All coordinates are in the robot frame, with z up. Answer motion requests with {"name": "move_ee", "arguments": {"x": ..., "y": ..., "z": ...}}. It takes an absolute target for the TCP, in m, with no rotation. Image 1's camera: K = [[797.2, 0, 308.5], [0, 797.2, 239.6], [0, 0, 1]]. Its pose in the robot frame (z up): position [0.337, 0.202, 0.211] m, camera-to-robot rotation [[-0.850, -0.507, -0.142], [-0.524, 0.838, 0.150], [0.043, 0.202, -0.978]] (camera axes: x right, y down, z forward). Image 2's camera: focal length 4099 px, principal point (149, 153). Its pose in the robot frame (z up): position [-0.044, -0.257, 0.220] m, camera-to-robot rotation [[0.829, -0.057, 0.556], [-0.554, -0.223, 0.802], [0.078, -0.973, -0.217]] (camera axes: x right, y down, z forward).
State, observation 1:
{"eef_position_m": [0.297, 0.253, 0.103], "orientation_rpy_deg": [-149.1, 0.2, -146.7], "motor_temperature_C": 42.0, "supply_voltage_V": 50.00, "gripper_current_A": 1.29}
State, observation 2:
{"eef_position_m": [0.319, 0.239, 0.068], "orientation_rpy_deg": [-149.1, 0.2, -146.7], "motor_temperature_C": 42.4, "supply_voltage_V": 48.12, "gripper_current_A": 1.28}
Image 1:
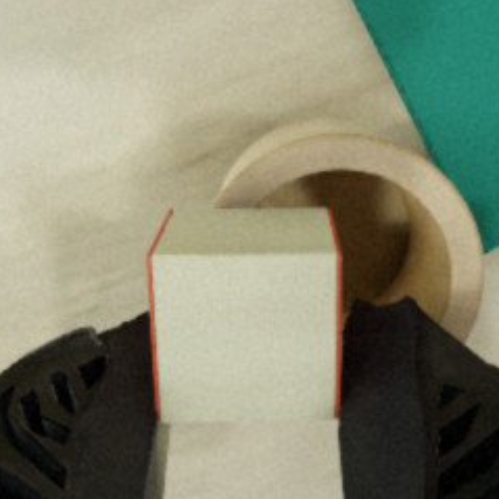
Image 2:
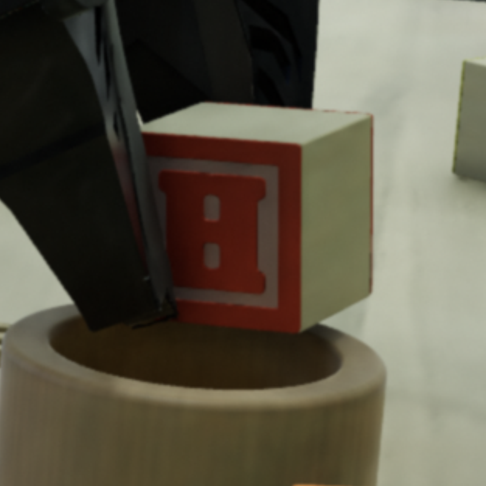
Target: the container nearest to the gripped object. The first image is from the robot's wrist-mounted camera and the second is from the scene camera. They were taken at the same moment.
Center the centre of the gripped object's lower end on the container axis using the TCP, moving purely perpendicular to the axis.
{"name": "move_ee", "arguments": {"x": 0.304, "y": 0.231, "z": 0.068}}

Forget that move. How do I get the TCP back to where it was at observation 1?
{"name": "move_ee", "arguments": {"x": 0.297, "y": 0.253, "z": 0.103}}
